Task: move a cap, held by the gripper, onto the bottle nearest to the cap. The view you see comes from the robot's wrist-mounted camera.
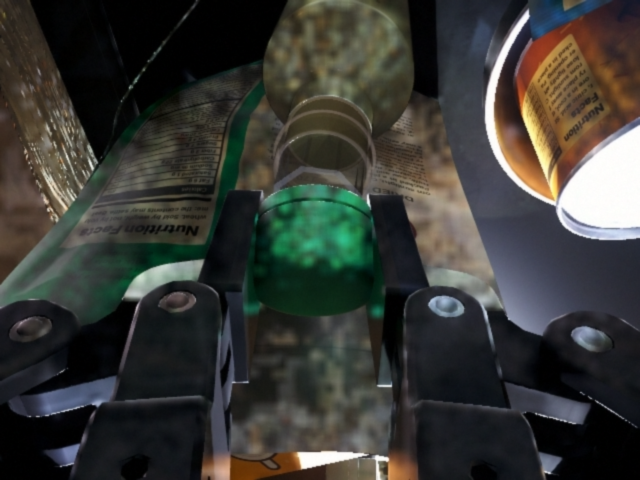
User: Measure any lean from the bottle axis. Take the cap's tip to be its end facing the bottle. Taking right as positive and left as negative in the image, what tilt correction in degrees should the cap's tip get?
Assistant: 7°

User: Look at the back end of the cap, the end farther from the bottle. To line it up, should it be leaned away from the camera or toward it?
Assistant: Toward it

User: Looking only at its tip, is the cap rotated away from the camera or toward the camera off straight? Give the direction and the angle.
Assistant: Toward the camera, 17°
